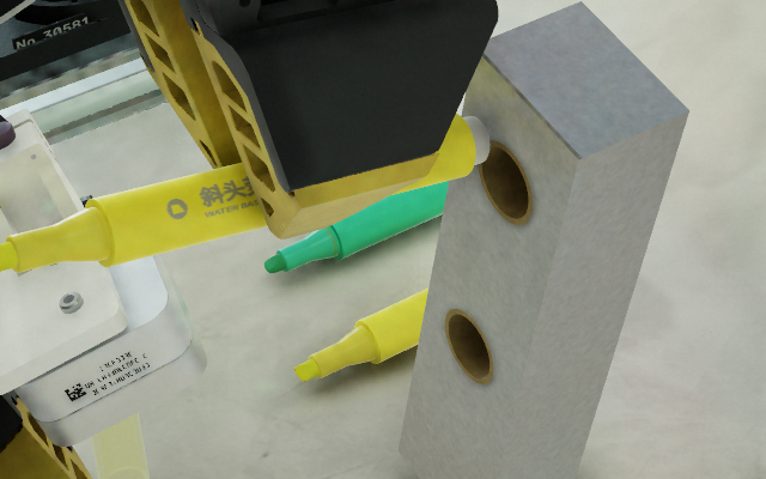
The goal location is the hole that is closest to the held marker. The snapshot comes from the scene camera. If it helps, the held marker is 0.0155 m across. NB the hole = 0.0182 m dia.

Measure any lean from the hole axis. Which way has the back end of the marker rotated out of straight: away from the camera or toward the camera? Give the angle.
Toward the camera, 4°
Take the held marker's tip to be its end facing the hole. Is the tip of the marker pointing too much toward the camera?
No
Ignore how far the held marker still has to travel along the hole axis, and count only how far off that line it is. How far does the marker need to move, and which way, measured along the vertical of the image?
12.0 mm toward the bottom
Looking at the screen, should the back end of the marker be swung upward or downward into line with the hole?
downward
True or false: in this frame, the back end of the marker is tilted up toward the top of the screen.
True
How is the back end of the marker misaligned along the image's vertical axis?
Tilted up
